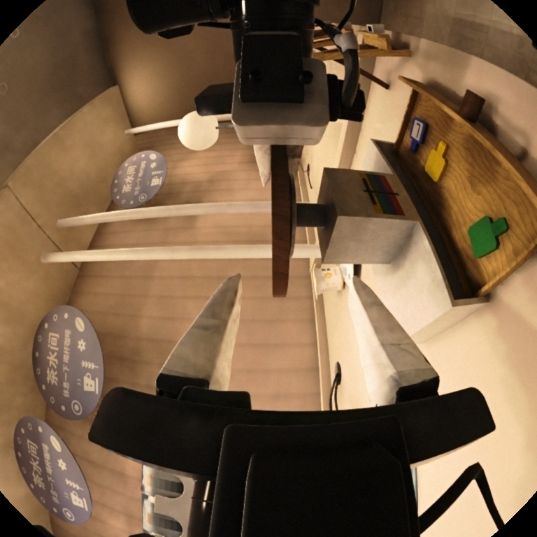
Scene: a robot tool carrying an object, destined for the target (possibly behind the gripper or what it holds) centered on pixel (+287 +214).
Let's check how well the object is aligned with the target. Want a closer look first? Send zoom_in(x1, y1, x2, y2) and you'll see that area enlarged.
zoom_in(170, 130, 420, 380)
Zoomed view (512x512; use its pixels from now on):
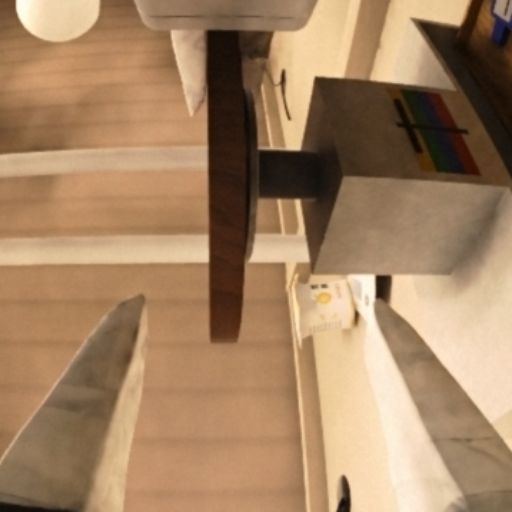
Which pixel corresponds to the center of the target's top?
(241, 173)
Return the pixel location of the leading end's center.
(234, 181)
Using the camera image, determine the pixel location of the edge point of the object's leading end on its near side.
(246, 183)
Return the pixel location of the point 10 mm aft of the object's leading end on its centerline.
(210, 181)
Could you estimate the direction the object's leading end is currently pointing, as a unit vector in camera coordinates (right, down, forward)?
[1.00, -0.01, -0.02]
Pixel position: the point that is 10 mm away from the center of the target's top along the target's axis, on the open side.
(218, 173)
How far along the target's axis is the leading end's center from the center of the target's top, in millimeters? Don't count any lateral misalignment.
4 mm
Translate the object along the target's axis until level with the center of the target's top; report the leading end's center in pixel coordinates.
(242, 181)
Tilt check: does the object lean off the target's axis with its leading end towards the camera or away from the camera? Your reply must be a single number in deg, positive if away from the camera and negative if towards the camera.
-1.0
